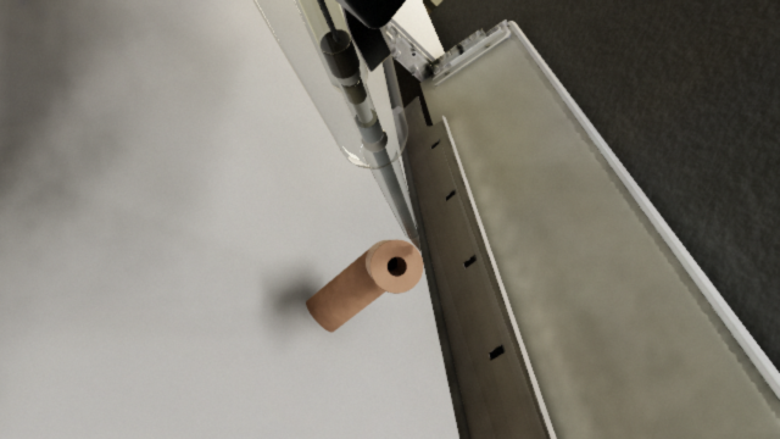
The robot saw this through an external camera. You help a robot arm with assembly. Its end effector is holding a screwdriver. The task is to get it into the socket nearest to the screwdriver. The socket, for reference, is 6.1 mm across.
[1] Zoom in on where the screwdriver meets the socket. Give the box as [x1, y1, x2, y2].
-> [360, 200, 490, 330]
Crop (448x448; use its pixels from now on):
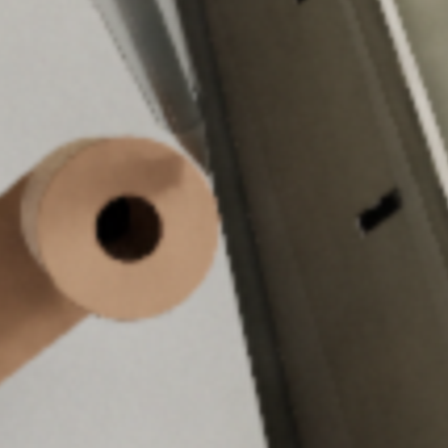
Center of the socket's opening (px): (128, 228)
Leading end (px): (201, 164)
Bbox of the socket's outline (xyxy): [95, 195, 162, 262]
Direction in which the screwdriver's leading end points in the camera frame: [0.18, 0.37, 0.91]

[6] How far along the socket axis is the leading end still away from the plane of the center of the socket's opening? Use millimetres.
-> Unclear when looking along the axis: roughly 0 to 17 mm. A look from the side would settle it.
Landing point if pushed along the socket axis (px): (198, 163)
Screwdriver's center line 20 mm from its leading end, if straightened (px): (237, 167)

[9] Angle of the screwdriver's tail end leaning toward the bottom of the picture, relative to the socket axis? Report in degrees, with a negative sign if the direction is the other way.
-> -19

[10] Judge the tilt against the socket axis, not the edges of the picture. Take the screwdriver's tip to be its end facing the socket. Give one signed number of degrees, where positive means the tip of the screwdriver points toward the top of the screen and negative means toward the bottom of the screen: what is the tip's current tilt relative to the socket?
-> -19

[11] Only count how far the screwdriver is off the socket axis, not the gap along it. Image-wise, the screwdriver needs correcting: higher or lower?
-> Lower

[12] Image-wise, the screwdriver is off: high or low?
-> High

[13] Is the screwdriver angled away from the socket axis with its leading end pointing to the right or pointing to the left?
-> Right

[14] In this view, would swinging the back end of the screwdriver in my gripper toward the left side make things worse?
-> Yes
